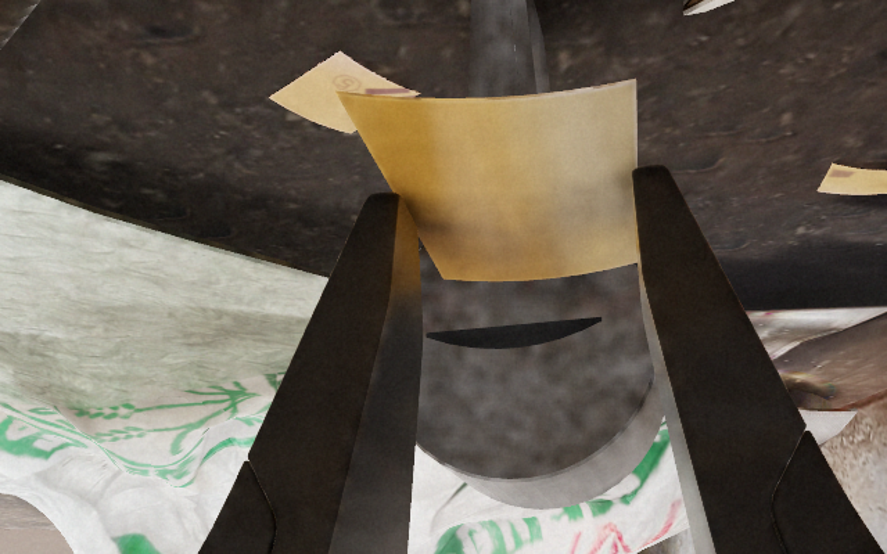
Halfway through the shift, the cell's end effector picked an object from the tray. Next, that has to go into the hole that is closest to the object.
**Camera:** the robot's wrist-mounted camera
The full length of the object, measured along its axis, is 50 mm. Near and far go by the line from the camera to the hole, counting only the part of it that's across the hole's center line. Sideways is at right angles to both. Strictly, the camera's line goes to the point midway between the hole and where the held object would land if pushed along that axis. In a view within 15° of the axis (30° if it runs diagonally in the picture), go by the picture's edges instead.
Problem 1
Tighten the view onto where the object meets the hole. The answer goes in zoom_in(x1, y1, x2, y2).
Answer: zoom_in(320, 0, 760, 440)
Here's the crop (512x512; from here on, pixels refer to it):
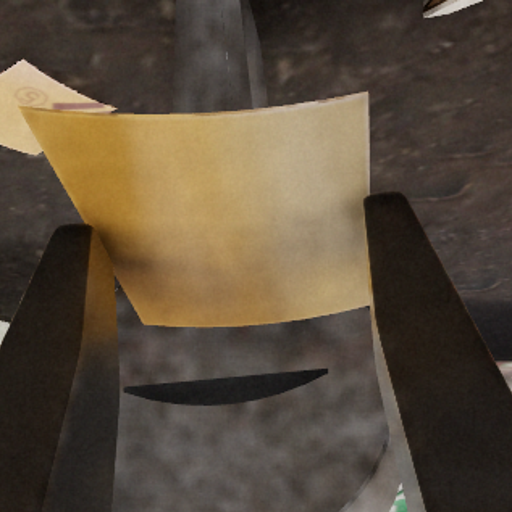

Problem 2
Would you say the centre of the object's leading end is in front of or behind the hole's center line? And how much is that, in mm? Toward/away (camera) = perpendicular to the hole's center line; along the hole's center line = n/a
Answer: in front, 5.3 mm

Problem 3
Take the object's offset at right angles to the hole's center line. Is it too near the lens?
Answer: Yes

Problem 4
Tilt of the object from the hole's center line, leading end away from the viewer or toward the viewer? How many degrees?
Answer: toward, 1.5 degrees

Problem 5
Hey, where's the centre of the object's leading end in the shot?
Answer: (257, 320)

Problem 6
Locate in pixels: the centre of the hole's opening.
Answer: (224, 391)

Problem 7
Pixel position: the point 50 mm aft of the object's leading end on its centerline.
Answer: (162, 95)

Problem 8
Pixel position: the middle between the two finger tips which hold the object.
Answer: (239, 216)

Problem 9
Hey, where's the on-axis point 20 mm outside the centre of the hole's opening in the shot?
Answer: (197, 347)

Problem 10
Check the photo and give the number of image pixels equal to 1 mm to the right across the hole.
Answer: 6.8

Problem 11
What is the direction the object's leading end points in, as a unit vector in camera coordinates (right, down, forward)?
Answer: [0.24, 0.37, 0.90]

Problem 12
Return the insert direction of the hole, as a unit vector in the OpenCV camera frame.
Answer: [0.24, 0.35, 0.91]

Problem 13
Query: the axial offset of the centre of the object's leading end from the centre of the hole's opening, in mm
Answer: 32.0 mm

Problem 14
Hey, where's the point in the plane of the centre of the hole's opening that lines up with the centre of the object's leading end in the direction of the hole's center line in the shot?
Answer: (289, 396)

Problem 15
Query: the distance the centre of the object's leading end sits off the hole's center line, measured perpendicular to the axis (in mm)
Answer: 9.7 mm
